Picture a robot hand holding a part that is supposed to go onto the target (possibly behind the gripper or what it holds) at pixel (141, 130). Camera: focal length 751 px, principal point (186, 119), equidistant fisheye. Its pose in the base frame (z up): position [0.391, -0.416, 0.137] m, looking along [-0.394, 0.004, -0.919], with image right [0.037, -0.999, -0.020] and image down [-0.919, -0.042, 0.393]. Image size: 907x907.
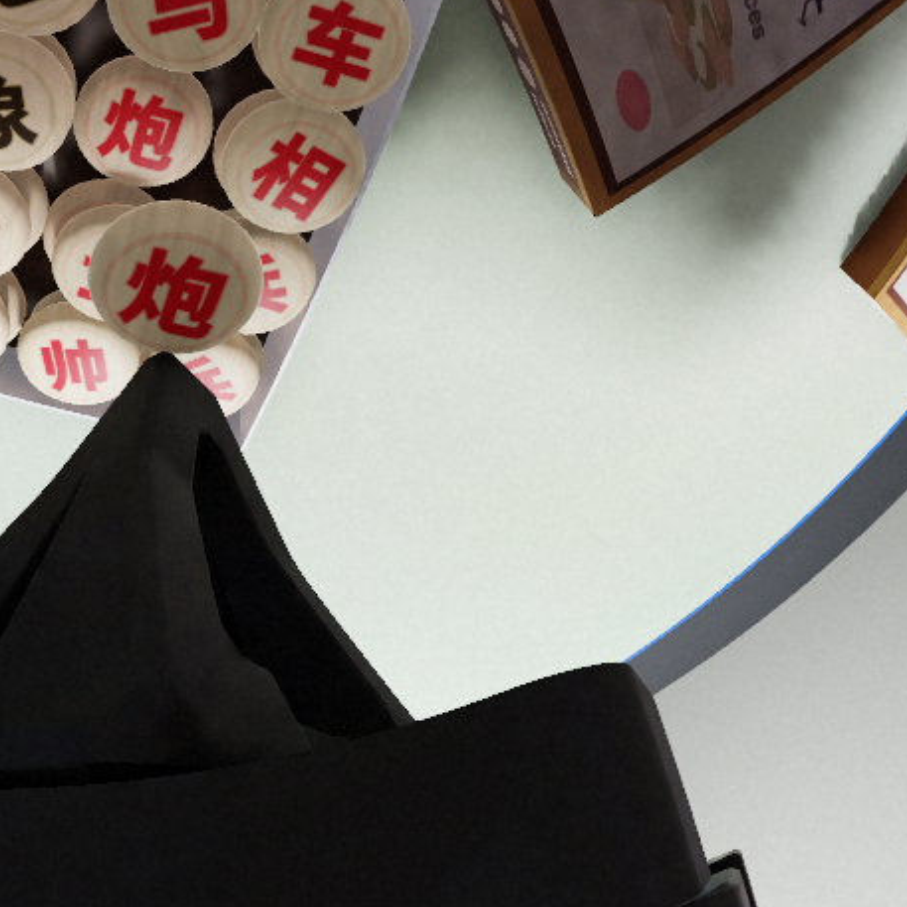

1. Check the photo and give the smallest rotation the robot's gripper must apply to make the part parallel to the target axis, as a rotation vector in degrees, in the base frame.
[0, 0, 0]
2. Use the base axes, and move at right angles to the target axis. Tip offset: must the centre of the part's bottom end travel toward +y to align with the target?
yes
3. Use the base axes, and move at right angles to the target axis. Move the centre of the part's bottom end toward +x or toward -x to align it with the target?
+x
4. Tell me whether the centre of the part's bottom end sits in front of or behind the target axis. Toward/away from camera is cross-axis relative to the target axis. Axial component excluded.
behind
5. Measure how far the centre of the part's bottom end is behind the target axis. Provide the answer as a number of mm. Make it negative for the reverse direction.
8.9
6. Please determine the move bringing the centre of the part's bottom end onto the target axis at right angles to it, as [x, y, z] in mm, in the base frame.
[9.5, 7.7, 0.0]
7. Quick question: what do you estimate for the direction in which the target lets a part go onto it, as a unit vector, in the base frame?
[0.00, 0.00, -1.00]
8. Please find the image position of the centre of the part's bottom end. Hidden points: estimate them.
(176, 265)
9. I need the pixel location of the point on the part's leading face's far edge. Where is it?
(167, 326)
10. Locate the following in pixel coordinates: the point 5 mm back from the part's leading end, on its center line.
(175, 283)
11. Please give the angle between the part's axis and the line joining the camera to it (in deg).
34
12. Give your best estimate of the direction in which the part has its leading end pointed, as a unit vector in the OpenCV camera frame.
[0.02, -0.39, 0.92]
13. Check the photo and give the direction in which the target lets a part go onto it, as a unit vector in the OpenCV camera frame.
[0.02, -0.39, 0.92]
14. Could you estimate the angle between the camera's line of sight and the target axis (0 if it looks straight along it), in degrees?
24
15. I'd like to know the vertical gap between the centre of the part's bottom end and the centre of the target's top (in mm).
29.6
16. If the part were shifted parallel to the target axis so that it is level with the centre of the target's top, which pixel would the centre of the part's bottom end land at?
(181, 178)
